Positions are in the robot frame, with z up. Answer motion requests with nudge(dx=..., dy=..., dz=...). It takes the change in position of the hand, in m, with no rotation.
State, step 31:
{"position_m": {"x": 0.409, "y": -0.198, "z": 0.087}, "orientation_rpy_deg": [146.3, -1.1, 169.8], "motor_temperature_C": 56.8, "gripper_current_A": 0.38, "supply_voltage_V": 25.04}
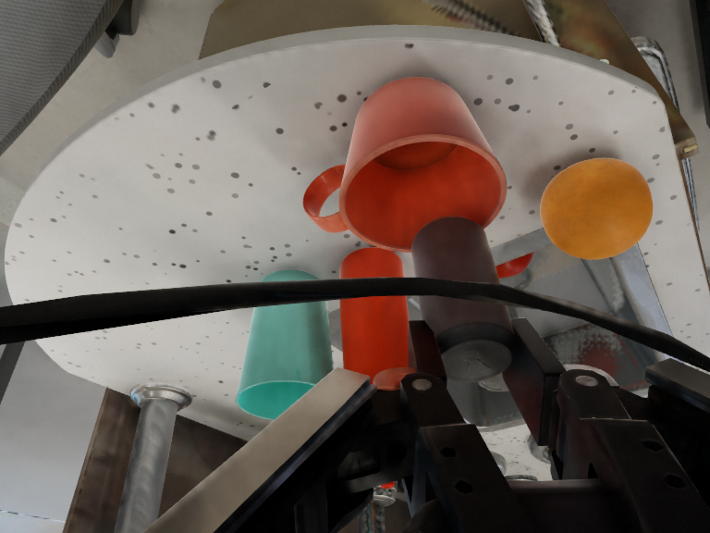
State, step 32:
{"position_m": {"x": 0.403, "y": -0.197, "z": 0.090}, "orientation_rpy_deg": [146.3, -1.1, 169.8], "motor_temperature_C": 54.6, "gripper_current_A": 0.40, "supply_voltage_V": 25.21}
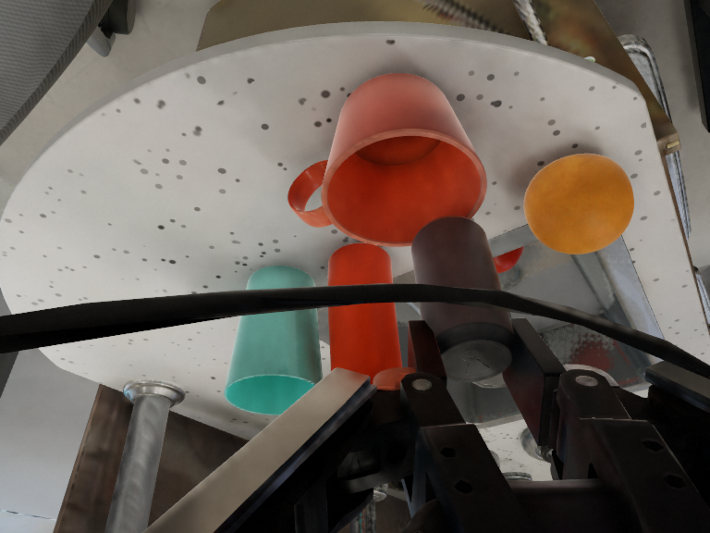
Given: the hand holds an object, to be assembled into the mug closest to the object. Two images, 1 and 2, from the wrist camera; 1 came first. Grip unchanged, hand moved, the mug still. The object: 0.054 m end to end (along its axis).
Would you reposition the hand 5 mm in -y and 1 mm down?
nudge(dx=0.000, dy=-0.005, dz=-0.001)
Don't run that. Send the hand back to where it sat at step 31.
nudge(dx=0.006, dy=-0.001, dz=-0.003)
